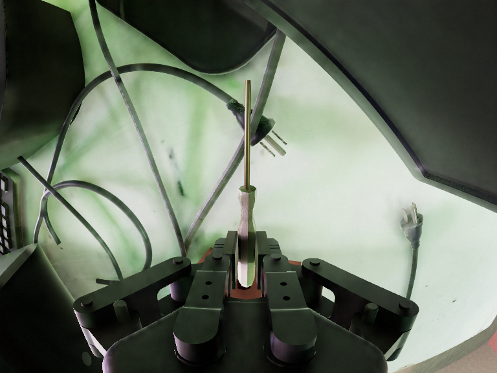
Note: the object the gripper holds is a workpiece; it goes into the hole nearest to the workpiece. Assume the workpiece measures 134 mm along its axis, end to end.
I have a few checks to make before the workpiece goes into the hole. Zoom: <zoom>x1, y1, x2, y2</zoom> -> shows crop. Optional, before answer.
<zoom>210, 210, 320, 320</zoom>
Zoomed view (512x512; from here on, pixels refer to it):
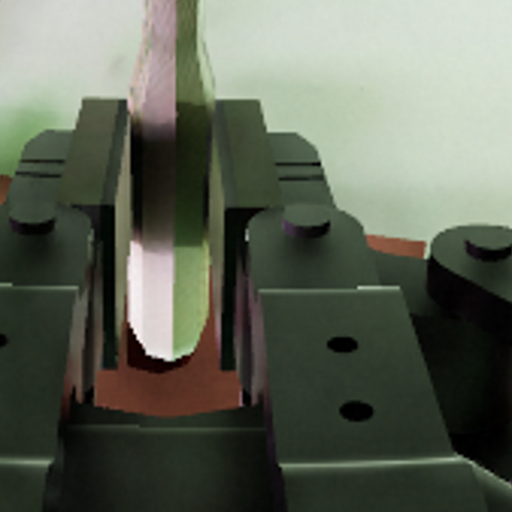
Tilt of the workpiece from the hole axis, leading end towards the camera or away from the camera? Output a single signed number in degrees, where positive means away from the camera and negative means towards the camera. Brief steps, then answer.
If it were straight, the workpiece would be seen about 50° from end-on
It's seen about 42° from end-on
Its tail end leans 50 - 42 = 8° towards the camera, so its leading end points away from the camera
Answer: 8
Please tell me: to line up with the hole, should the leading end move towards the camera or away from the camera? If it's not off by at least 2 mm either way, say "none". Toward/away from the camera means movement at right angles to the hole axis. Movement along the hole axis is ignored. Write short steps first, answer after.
Leading end at (168, 335), hole at (156, 346)
Gap along the axis ≈ 8.3 mm
Pushed straight in, it lands at (168, 373)
Its miss has a component of 27.1 px towards the camera
Scale that way ≈ 3.95 px/mm
Offset = 27.1 / 3.95 = 6.9 mm
Answer: away
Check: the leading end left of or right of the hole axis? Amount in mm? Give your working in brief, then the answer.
Leading end at (168, 335), hole at (156, 346)
Gap along the axis ≈ 8.3 mm
Pushed straight in, it lands at (168, 373)
Its miss has a component of 12.0 px right
Scale that way ≈ 6.17 px/mm
Offset = 12.0 / 6.17 = 1.9 mm
Answer: right, 1.9 mm
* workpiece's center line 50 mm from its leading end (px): (169, 78)
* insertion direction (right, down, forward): [-0.01, 0.95, 0.31]
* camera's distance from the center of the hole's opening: 19.4 cm
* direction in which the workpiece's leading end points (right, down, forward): [-0.01, 0.90, 0.43]
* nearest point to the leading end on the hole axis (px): (155, 308)
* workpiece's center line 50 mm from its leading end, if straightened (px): (168, 52)
